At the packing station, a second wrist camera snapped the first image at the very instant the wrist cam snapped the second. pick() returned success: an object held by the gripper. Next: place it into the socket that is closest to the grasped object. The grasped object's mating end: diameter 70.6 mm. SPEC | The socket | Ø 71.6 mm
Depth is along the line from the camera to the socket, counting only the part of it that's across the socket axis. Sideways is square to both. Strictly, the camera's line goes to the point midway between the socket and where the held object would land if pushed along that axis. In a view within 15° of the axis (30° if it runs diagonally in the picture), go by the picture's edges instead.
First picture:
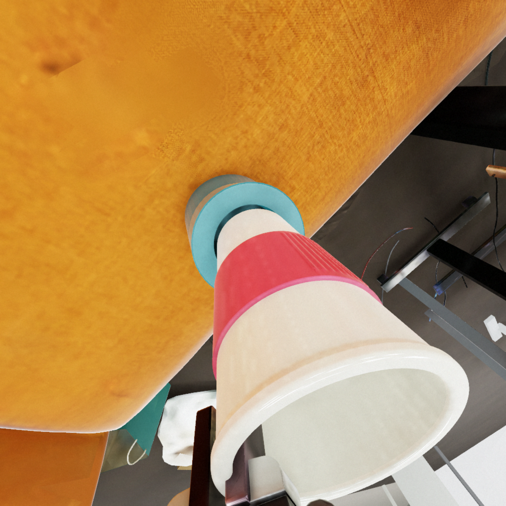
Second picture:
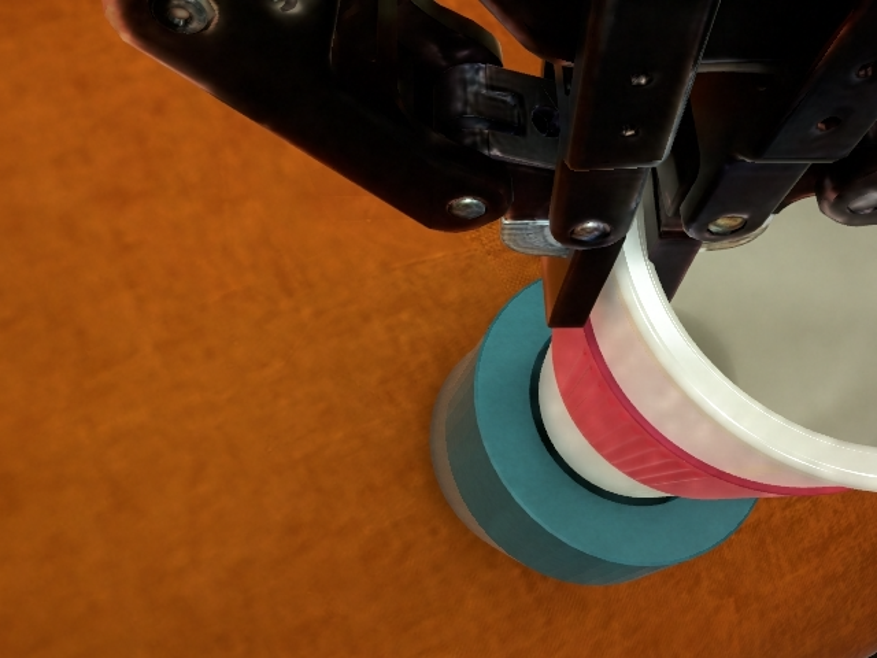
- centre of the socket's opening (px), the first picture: [252, 243]
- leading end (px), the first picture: [255, 245]
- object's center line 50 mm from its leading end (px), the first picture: [268, 275]
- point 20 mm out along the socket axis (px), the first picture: [259, 248]
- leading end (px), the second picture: [637, 396]
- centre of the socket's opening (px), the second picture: [627, 404]
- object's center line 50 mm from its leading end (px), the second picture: [681, 362]
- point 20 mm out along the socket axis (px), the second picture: [652, 384]
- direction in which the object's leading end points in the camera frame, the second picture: [-0.03, 0.27, 0.96]
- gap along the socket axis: 8.2 mm
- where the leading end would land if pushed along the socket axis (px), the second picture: [628, 404]
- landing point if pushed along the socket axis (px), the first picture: [252, 243]
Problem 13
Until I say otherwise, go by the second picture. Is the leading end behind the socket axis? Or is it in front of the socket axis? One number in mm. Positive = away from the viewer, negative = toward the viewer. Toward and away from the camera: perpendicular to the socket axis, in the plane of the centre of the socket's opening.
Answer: 0.2
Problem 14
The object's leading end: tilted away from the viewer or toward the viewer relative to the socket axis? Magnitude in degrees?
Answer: away, 14°
